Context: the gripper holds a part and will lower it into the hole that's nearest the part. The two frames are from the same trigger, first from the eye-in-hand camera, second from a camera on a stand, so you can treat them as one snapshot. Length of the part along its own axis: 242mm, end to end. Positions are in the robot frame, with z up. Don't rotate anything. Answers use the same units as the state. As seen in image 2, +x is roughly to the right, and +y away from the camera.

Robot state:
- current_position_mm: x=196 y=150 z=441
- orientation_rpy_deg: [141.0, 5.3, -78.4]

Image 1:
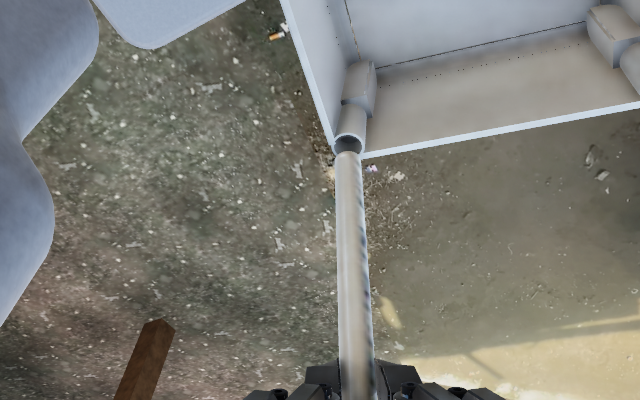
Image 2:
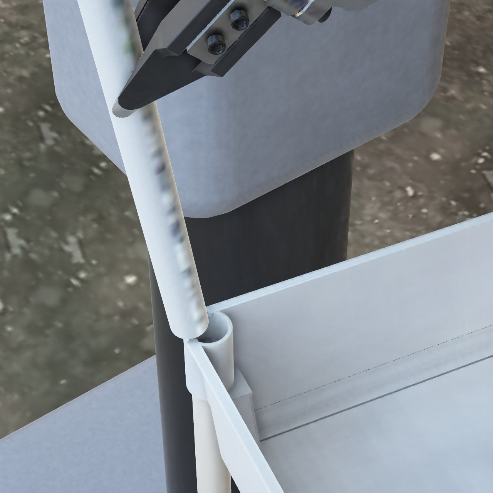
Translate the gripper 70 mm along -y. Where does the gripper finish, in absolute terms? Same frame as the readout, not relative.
x=196 y=80 z=441
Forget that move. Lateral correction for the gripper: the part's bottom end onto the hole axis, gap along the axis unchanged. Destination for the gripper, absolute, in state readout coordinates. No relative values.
x=202 y=151 z=441
